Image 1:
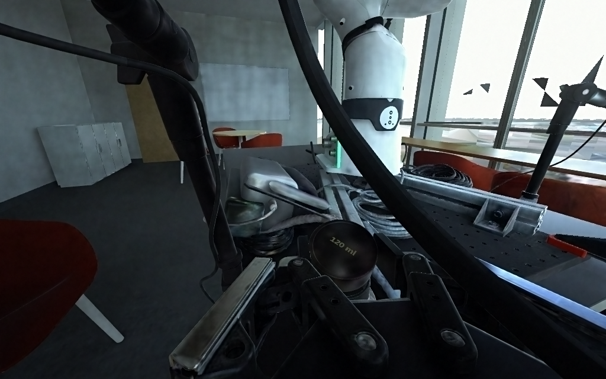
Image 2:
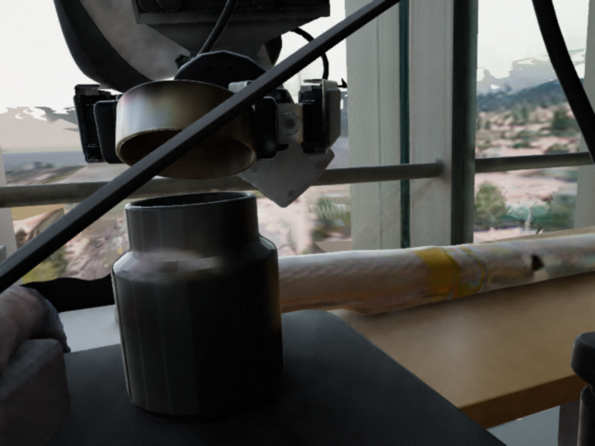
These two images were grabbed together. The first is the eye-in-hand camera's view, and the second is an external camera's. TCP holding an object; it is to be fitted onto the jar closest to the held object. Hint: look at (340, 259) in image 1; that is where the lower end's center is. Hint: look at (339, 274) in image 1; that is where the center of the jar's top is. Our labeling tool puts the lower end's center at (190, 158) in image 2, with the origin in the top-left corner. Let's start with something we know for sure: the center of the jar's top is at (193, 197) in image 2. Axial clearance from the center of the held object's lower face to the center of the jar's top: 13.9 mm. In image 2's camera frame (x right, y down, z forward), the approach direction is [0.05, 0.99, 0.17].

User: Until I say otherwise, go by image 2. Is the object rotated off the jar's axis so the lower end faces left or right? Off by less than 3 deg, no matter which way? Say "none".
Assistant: Left

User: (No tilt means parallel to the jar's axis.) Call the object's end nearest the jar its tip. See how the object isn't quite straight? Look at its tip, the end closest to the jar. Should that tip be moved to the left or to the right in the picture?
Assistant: Right

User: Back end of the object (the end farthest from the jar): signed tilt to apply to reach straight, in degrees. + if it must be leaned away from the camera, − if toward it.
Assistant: -22°

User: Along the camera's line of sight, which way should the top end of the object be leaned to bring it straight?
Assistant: Toward the camera

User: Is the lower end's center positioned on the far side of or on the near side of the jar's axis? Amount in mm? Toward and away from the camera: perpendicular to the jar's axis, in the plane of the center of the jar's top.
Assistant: 0.0 mm
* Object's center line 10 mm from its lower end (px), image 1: (341, 251)
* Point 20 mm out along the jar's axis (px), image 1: (340, 251)
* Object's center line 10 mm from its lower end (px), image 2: (190, 132)
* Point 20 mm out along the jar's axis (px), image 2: (188, 141)
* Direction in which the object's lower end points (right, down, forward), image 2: [0.07, 0.97, -0.22]
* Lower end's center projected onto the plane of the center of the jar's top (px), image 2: (193, 197)
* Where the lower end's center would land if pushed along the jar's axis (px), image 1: (339, 274)

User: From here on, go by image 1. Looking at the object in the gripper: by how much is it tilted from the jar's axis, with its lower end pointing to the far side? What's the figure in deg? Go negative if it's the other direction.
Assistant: 22

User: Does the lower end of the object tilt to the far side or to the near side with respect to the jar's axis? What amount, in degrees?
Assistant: 22 deg to the far side

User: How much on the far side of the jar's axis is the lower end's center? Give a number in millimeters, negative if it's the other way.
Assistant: -0.1
